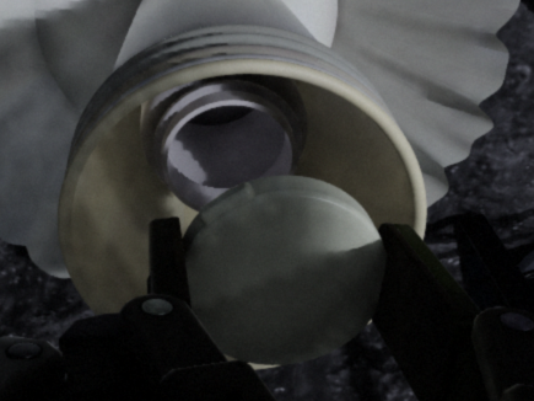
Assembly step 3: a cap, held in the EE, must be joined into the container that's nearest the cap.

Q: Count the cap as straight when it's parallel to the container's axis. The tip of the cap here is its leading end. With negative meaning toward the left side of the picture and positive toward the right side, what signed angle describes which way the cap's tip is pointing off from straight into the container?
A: -3°
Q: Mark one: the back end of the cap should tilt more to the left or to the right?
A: left
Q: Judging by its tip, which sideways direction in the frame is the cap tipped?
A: Left
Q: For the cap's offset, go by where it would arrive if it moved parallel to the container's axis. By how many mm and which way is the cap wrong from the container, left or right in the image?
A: 6.6 mm right
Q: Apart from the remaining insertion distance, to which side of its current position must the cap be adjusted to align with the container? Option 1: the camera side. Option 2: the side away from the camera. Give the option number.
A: 2
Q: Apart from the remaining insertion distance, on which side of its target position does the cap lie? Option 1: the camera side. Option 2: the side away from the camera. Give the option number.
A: 1
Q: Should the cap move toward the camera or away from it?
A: away
